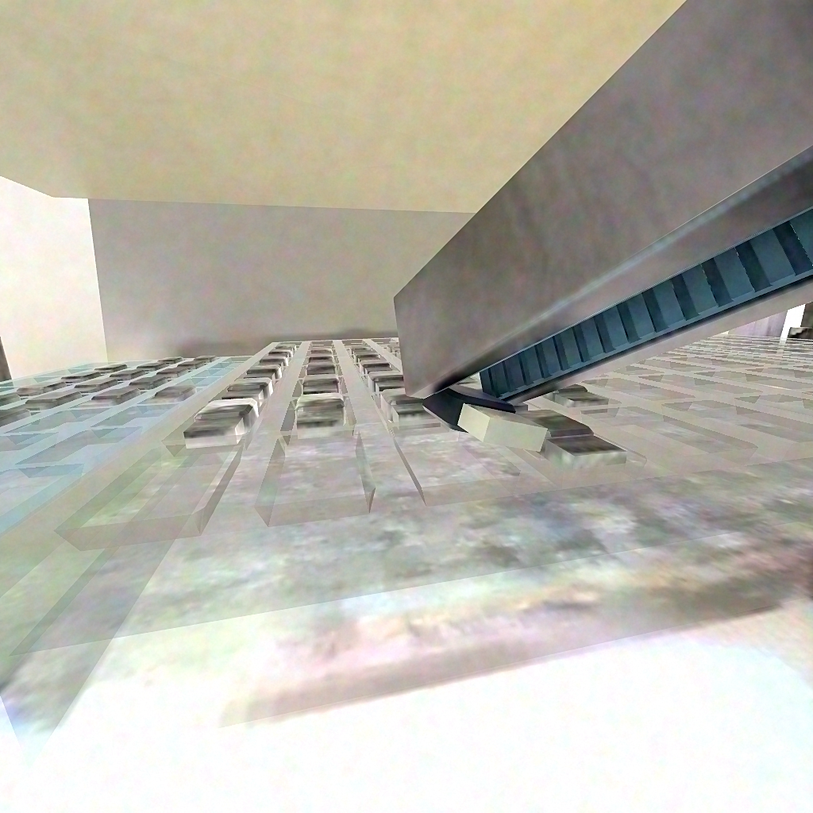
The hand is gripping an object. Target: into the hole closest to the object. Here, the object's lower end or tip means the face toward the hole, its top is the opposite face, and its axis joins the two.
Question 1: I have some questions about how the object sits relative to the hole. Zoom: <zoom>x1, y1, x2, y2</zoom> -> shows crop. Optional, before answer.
<zoom>350, 230, 740, 620</zoom>
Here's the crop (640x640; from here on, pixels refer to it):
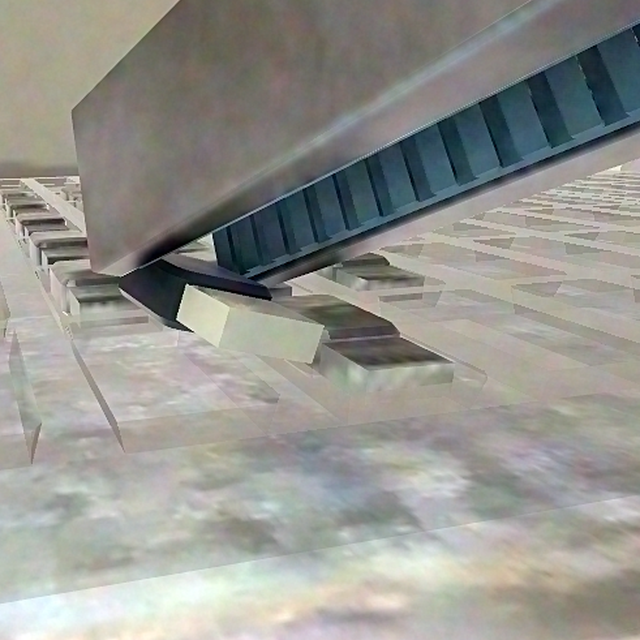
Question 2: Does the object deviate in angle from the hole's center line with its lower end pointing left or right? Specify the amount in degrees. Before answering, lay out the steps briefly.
Lower end at (199, 327)
10 mm back along its center line: (221, 251)
If it were straight, that would be at (201, 250)
The difference has a component of 20.8 px right
At about 8.22 px/mm, that's 20.8 / 8.22 = 2.5 mm
Its top leans asin(2.5 / 10) = 14° that way, so its lower end points left
Answer: Left, 14°
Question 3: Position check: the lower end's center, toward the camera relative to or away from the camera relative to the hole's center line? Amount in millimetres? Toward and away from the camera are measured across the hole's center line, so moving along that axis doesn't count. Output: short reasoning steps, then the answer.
Lower end at (199, 327), hole at (156, 355)
Gap along the axis ≈ 4.9 mm
Pushed straight in, it lands at (198, 363)
Its miss has a component of 6.5 px toward the camera
Scale that way ≈ 2.78 px/mm
Offset = 6.5 / 2.78 = 2.3 mm
Answer: Toward, 2.3 mm
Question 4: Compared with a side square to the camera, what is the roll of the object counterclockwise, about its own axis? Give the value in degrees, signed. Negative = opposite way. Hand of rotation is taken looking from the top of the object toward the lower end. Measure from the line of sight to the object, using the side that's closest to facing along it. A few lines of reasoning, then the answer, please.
Across its lower end, its midline runs from (148, 318) to (246, 335)
Square to the camera, that would run from (145, 311) to (255, 343)
So it's rolled about 31° counterclockwise
Answer: +31
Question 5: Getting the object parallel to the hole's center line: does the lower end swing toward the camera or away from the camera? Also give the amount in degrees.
Away, 7°
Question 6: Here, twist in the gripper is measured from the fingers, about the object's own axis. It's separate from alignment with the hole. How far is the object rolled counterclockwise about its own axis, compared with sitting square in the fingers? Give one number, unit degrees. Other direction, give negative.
-18
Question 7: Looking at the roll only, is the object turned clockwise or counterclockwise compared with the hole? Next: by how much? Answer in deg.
Counterclockwise, 6°
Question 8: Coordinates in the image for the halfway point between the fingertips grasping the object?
(183, 196)
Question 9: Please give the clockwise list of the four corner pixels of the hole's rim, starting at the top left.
(63, 323), (181, 313), (288, 401), (116, 421)
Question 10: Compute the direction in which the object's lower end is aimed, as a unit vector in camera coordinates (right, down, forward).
[-0.25, 0.95, 0.17]
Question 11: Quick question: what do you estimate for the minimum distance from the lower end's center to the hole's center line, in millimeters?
6.0 mm
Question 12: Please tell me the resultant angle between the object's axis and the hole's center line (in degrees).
16°
